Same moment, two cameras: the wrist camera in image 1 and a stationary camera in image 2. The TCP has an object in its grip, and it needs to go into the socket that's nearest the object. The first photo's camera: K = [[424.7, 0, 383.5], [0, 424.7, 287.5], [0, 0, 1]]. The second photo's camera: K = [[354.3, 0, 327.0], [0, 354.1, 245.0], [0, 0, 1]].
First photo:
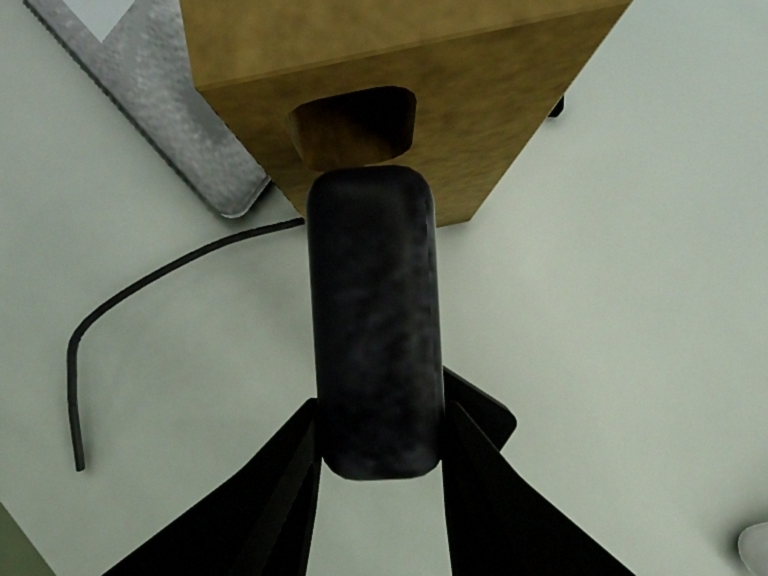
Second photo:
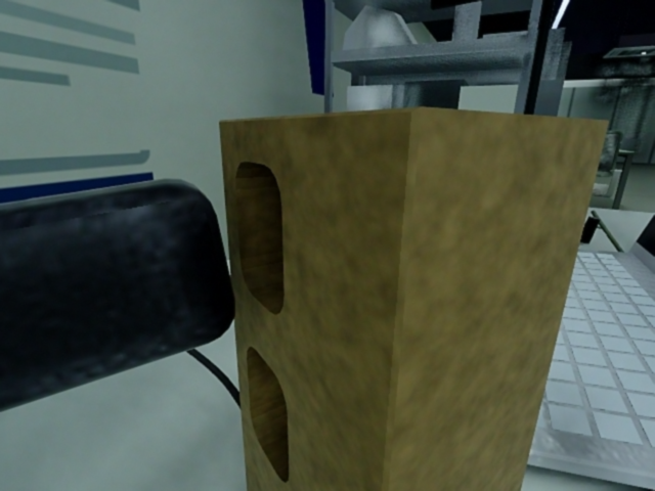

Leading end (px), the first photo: (370, 177)
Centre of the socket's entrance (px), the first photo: (355, 136)
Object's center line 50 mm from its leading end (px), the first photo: (380, 373)
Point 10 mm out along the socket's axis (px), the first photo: (362, 174)
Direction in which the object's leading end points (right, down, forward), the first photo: [-0.05, -1.00, -0.04]
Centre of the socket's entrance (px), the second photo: (257, 237)
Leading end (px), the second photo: (222, 251)
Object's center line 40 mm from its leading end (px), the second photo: (34, 296)
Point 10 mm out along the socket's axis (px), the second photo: (221, 243)
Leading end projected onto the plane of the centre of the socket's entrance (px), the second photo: (260, 245)
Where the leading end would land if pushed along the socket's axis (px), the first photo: (361, 138)

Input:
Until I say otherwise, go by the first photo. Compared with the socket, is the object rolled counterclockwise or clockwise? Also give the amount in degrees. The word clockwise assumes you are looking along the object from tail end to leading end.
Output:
Counterclockwise, 1°

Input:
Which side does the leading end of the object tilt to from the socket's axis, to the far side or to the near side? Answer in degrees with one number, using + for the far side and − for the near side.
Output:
-7

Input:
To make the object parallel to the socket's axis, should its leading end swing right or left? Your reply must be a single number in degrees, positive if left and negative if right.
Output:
+9

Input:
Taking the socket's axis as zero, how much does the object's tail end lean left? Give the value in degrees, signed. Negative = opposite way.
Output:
+9

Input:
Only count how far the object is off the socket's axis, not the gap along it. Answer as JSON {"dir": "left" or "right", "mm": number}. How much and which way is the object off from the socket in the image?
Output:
{"dir": "right", "mm": 1.6}

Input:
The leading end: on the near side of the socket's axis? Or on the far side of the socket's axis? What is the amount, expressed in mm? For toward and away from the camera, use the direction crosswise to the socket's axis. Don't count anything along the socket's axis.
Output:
Far side, 1.8 mm

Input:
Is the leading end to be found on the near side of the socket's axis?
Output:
No

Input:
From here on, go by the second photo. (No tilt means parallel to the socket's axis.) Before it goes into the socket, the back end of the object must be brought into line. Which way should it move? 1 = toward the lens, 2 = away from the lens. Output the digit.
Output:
1

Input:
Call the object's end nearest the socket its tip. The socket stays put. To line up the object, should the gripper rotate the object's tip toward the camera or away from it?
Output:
Rotate the tip 11° away from the camera.

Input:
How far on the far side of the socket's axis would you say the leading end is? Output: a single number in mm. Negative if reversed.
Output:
-1.0

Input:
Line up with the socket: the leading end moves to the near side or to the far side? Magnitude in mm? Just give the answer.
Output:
Far side, 1.0 mm
